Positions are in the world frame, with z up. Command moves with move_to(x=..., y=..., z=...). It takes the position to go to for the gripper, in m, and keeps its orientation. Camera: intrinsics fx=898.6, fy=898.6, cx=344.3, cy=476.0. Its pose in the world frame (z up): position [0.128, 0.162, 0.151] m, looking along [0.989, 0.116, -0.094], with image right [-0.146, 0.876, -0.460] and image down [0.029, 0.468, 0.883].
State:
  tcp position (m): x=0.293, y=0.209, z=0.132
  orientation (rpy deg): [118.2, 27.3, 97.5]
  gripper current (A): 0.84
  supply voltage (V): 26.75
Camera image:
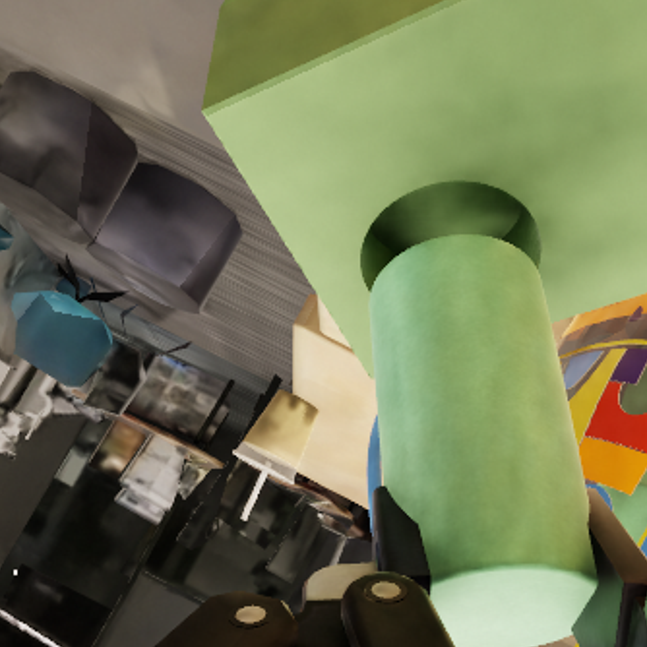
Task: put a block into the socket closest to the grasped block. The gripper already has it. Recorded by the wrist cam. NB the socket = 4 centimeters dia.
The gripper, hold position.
move_to(x=0.293, y=0.209, z=0.132)

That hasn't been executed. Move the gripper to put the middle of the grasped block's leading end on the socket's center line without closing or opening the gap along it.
move_to(x=0.292, y=0.209, z=0.132)
